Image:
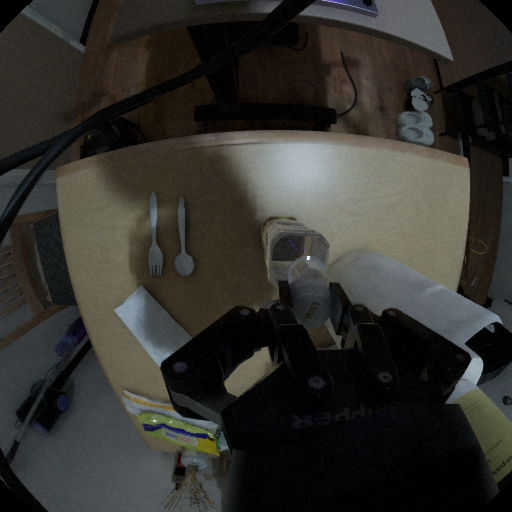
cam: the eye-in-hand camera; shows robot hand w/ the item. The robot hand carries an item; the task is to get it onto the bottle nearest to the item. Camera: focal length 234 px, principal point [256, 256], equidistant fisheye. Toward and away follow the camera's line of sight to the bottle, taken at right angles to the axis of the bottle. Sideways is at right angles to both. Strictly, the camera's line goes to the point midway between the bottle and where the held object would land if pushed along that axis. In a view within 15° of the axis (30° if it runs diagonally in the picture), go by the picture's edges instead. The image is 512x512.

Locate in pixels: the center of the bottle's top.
[312, 283]
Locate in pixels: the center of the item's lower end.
[307, 294]
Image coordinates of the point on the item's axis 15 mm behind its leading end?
[309, 306]
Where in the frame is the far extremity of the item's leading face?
[316, 309]
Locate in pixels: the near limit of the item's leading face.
[297, 278]
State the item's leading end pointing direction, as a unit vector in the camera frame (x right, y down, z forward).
[0.07, -0.42, 0.91]
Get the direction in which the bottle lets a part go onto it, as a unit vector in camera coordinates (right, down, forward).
[-0.01, -0.26, 0.97]
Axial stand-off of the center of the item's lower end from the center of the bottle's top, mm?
6.4 mm
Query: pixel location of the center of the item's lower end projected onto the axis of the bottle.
[314, 286]
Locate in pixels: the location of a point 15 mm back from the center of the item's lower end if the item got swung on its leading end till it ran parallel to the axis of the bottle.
[311, 303]
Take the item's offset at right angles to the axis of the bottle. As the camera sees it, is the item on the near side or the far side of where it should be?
the far side
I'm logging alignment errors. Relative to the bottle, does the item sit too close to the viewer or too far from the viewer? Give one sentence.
It sits too far from the viewer.
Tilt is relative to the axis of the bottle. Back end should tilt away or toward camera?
toward
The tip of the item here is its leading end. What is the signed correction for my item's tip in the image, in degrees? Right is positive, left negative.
-9.0°
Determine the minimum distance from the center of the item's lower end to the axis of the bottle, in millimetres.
7.8
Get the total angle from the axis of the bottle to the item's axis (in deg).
10.8
